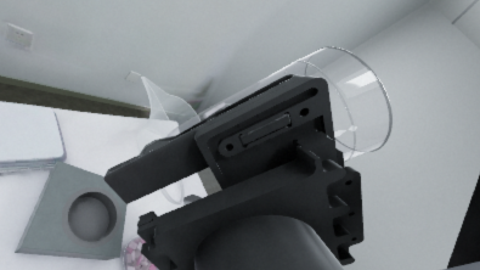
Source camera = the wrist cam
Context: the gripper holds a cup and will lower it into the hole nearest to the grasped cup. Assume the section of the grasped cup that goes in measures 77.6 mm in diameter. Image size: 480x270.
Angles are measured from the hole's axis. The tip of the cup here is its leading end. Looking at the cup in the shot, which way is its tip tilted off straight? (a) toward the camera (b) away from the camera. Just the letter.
a
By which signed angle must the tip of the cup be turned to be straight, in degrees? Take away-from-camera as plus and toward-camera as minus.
+19°
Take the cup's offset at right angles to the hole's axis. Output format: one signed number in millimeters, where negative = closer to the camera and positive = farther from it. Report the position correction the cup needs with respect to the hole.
3.1
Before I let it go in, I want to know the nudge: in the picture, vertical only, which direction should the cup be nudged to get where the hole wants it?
Up
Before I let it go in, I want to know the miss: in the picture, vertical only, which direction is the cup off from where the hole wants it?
Down
